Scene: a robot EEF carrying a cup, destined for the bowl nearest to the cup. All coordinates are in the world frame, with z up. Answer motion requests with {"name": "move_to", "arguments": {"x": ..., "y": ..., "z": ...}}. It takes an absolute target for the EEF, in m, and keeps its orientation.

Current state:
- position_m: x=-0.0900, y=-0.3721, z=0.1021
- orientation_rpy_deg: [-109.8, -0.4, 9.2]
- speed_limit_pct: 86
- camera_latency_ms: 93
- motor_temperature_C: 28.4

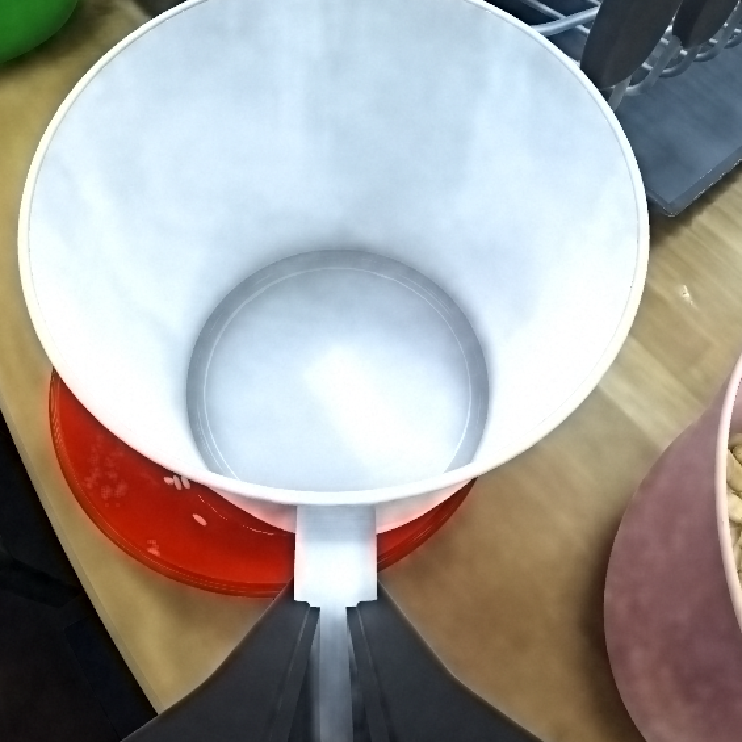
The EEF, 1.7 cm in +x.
{"name": "move_to", "arguments": {"x": -0.0730, "y": -0.3721, "z": 0.1021}}
